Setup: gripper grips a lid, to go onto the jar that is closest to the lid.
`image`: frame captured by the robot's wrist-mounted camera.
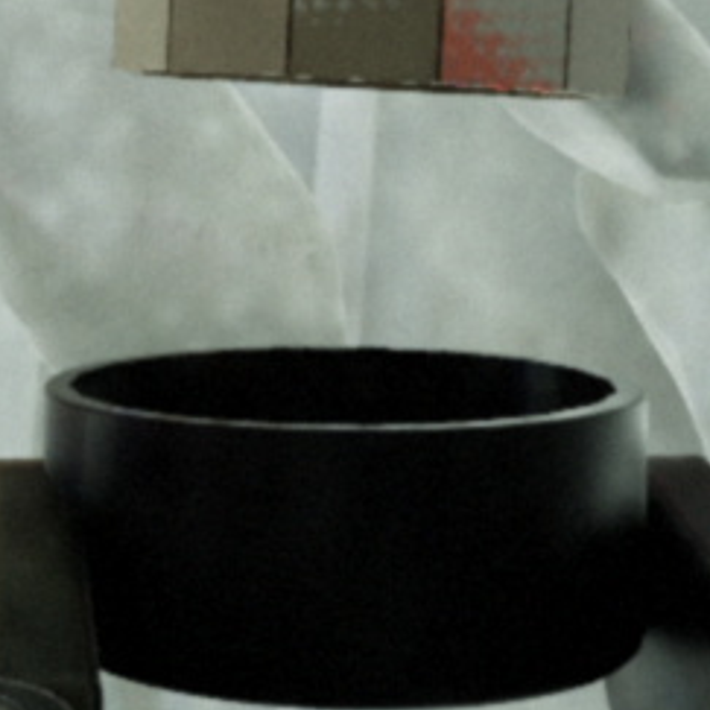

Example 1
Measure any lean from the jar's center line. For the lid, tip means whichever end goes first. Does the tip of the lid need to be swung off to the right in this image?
Yes.
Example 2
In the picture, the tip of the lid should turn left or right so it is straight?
right
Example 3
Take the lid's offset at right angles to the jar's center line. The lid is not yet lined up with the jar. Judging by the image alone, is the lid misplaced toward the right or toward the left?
Toward the left
